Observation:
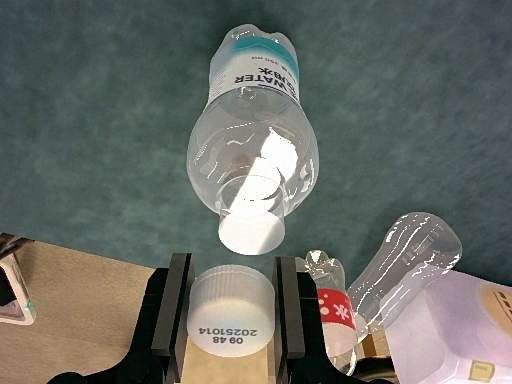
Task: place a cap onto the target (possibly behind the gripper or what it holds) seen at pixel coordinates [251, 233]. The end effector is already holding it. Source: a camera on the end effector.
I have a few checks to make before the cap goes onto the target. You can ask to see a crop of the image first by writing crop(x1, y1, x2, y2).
crop(140, 180, 340, 380)
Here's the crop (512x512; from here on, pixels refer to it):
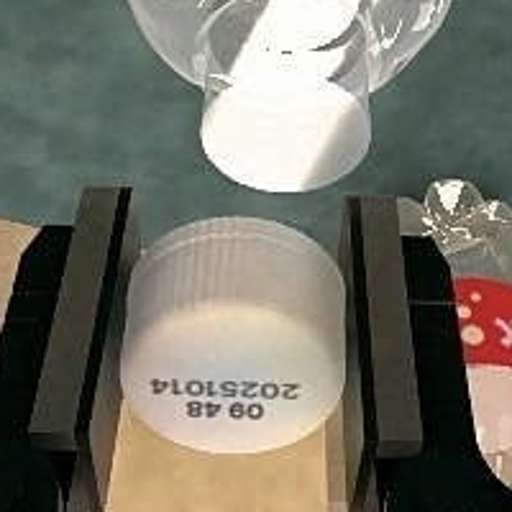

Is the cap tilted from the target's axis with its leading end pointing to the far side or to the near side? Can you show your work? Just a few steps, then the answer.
If it were straight, the cap would be seen about 55° from end-on
It's seen about 46° from end-on
Its back end leans 55 - 46 = 9° to the near side, so its leading end points to the far side
So: far side

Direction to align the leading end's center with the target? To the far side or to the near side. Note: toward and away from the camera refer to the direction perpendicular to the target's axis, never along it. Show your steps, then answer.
Leading end at (237, 298), target at (285, 135)
Gap along the axis ≈ 19.1 mm
Pushed straight on, it lands at (243, 194)
Its miss has a component of 59.7 px to the far side
Scale that way ≈ 4.53 px/mm
Offset = 59.7 / 4.53 = 13.2 mm
So: near side
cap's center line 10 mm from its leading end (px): (234, 355)
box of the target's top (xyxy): [200, 72, 370, 192]
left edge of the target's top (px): (200, 132)
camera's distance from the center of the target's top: 14.8 cm
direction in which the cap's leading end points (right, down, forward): [-0.01, -0.51, 0.86]
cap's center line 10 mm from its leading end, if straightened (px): (233, 362)
